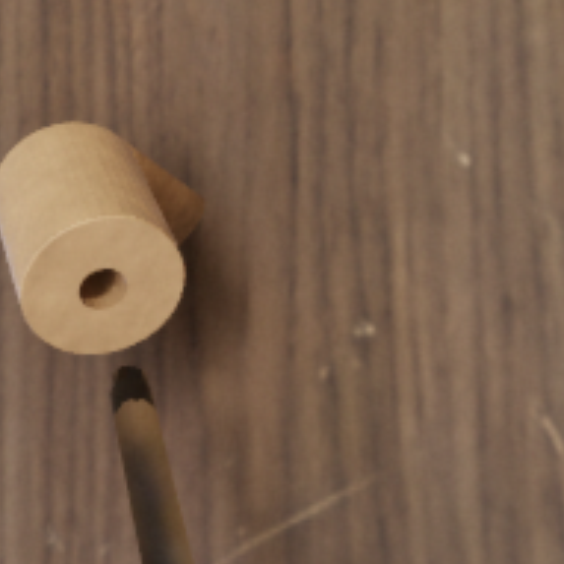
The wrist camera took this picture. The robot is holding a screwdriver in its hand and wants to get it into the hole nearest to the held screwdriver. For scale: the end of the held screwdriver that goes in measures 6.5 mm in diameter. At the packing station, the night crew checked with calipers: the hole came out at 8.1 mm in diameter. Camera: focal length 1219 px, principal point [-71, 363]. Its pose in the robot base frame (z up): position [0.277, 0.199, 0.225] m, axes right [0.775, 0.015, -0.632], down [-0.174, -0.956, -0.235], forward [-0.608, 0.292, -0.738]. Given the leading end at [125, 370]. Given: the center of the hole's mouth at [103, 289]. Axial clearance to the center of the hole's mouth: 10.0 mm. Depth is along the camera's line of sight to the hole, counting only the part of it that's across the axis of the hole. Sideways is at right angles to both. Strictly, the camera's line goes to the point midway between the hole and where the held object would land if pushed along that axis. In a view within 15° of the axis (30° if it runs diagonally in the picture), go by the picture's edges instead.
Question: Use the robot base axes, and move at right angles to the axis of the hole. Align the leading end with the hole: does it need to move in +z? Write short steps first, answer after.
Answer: Move right ≈ 1.2 mm, along [0.87, 0.30, -0.39]
Move away from the camera ≈ -9.7 mm, along [-0.21, -0.49, -0.84]
z: 1.2 × -0.39 + -9.7 × -0.84 = 7.7 mm
So: yes
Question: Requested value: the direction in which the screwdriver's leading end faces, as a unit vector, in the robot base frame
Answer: [-0.41, 0.75, -0.51]
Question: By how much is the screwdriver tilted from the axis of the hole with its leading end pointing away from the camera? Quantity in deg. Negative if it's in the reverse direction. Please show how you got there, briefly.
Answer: Leading end at [125, 370]
30 mm back along its center line: [149, 483]
If it were straight, that would be at [172, 499]
The difference has a component of 21.1 px towards the camera
At about 4.8 px/mm, that's 21.1 / 4.8 = 4.4 mm
Its tail end leans asin(4.4 / 30) = 8° that way, so its leading end points away from the camera
So: 8
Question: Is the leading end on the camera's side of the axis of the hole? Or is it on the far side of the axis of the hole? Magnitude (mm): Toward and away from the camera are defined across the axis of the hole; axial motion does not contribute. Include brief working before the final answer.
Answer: Leading end at [125, 370], hole at [103, 289]
Gap along the axis ≈ 10.0 mm
Pushed straight in, it lands at [112, 334]
Its miss has a component of 45.1 px away from the camera
Scale that way ≈ 4.67 px/mm
Offset = 45.1 / 4.67 = 9.7 mm
So: 9.7 mm to the far side
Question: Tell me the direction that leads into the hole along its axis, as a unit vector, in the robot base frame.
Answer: [-0.45, 0.82, -0.37]
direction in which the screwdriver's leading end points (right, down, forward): [0.02, -0.53, 0.85]
